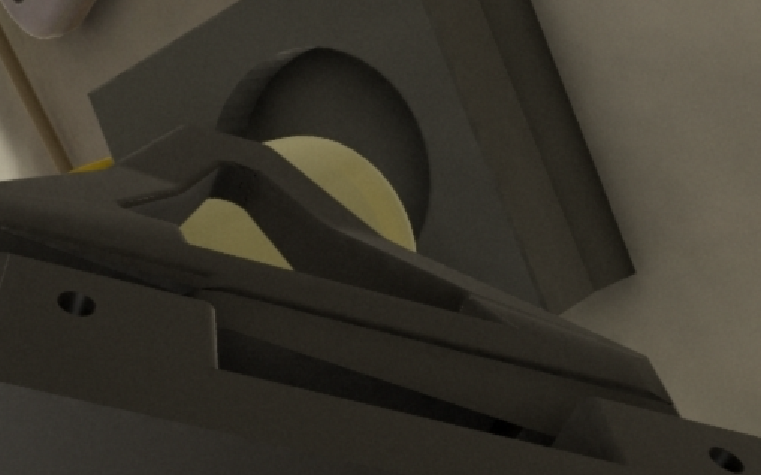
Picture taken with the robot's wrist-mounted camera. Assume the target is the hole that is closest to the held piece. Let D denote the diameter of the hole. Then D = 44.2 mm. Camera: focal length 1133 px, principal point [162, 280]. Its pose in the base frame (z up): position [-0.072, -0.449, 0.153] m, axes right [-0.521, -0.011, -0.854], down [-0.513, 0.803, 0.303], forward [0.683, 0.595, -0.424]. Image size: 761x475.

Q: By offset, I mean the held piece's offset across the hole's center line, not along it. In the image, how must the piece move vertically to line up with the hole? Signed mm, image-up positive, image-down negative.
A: +12.6 mm
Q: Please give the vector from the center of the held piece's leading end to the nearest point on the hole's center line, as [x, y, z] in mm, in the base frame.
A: [8.3, -9.5, -0.1]
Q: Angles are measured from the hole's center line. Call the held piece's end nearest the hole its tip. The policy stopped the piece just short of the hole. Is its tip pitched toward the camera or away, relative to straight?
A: Its tip is pitched toward the camera.
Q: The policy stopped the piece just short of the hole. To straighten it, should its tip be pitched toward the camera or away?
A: Its tip should be pitched away from the camera.
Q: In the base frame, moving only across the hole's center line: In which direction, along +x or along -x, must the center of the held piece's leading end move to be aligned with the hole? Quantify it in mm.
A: 8.3 mm +x
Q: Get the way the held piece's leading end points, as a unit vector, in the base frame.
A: [0.25, 0.23, -0.94]
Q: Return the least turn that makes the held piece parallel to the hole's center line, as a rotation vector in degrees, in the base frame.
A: [2, -3, 0]
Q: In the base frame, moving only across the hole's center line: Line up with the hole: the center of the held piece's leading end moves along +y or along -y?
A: -y
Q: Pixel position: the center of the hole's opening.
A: [313, 175]
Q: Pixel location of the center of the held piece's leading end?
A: [318, 250]
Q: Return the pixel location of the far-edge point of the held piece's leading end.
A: [236, 275]
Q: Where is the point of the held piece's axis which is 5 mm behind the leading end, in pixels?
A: [301, 257]
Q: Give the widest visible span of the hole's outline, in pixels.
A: 254
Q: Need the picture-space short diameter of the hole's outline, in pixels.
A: 215
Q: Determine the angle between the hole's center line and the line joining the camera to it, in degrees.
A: 33
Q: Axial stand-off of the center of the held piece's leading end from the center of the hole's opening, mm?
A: 6.0 mm
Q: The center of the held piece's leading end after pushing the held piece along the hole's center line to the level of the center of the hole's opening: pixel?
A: [336, 244]
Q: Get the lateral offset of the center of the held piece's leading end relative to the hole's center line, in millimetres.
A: 12.6
